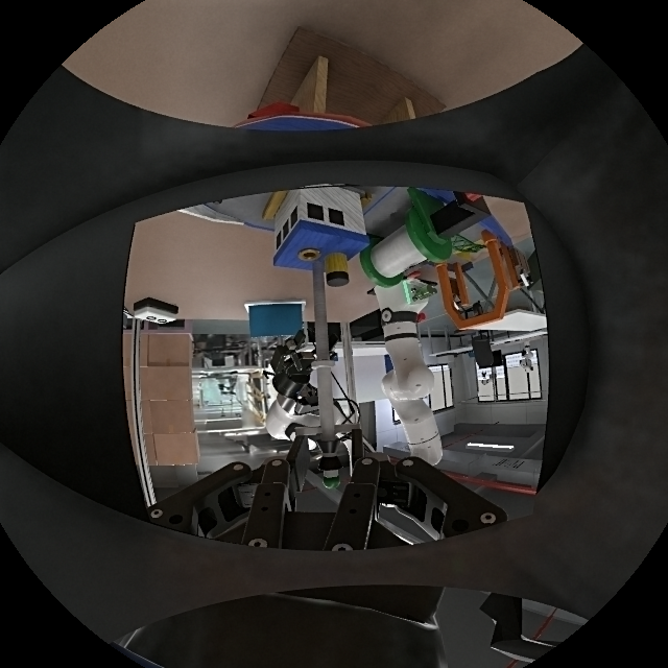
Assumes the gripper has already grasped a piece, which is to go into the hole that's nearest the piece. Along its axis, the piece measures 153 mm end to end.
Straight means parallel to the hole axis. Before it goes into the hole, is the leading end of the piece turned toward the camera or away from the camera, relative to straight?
away

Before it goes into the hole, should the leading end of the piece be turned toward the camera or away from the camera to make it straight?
toward

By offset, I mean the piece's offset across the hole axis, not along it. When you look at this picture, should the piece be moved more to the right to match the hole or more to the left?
left

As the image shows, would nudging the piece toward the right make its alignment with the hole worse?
Yes

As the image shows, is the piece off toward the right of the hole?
Yes
